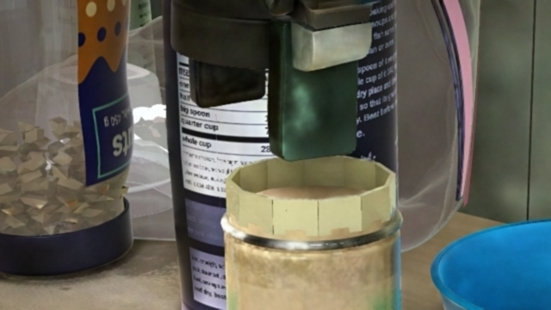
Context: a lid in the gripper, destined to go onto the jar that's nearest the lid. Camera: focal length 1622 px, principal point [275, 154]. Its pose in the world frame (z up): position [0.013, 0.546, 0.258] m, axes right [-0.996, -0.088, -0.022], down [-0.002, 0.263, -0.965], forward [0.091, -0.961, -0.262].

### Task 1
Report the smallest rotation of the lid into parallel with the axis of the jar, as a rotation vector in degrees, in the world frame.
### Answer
[3, 3, 0]
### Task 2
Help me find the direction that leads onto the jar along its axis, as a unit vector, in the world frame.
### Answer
[0.00, 0.00, -1.00]
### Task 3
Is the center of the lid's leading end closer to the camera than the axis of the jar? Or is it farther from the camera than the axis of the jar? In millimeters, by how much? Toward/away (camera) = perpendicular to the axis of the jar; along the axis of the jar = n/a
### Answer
Farther, 16.8 mm
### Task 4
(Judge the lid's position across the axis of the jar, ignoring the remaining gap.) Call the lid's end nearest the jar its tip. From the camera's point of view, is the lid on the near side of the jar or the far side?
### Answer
The far side.
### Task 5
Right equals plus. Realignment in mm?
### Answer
11.2 mm
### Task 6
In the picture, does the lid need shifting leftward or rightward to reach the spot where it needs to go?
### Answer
It needs shifting rightward.
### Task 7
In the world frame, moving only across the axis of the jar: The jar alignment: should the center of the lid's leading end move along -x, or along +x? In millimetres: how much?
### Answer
-x, 12.6 mm
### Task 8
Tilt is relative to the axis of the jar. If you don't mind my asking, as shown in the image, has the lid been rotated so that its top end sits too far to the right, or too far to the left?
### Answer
Its top end sits 2° too far to the right.
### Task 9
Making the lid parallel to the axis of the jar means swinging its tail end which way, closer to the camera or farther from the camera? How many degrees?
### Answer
Farther, 4°
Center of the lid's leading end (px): [265, 46]
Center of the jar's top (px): [310, 176]
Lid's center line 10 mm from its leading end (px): [265, 9]
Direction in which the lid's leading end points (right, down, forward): [-0.02, 0.95, 0.32]
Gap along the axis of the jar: 31.5 mm
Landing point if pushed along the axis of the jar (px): [267, 160]
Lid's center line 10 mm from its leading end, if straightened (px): [264, 9]
